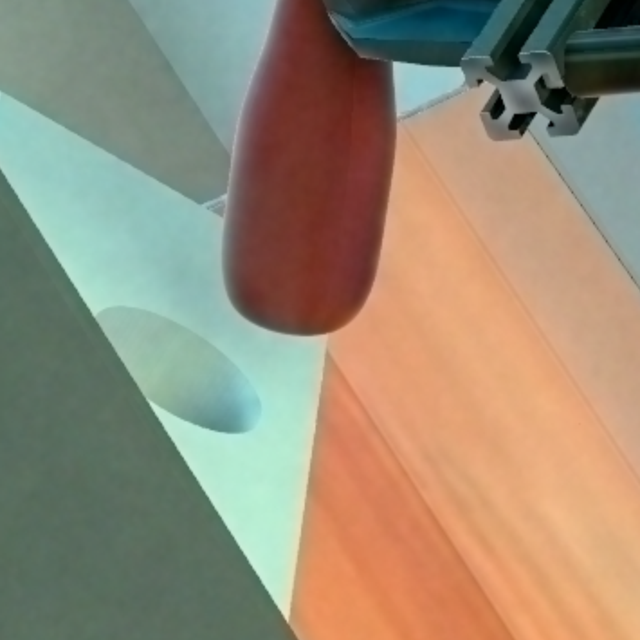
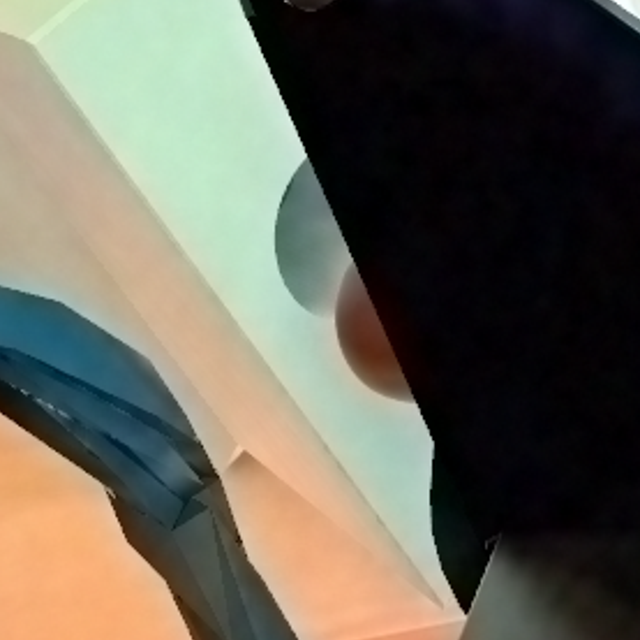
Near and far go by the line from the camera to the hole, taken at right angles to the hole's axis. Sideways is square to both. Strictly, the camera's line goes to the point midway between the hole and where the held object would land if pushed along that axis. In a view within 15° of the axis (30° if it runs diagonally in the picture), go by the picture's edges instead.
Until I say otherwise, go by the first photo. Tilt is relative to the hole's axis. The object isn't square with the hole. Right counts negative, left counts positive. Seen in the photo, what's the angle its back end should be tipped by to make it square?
-22°

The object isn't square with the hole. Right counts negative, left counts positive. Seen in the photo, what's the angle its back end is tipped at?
22°

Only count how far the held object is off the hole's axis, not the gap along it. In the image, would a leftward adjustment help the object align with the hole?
Yes

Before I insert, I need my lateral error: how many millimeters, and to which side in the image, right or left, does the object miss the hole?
7.4 mm, right

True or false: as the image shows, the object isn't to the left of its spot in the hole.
True

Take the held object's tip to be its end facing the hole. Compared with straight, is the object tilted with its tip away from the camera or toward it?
It's tilted with its tip away from the camera.

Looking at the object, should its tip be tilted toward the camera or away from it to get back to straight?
toward

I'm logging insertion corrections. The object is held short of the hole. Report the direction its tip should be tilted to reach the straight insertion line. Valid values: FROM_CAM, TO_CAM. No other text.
TO_CAM

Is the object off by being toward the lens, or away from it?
Away from the lens, 4.4 mm.

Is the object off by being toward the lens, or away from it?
Away from the lens, 4.4 mm.

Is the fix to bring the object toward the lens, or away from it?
Toward the lens, 4.4 mm.
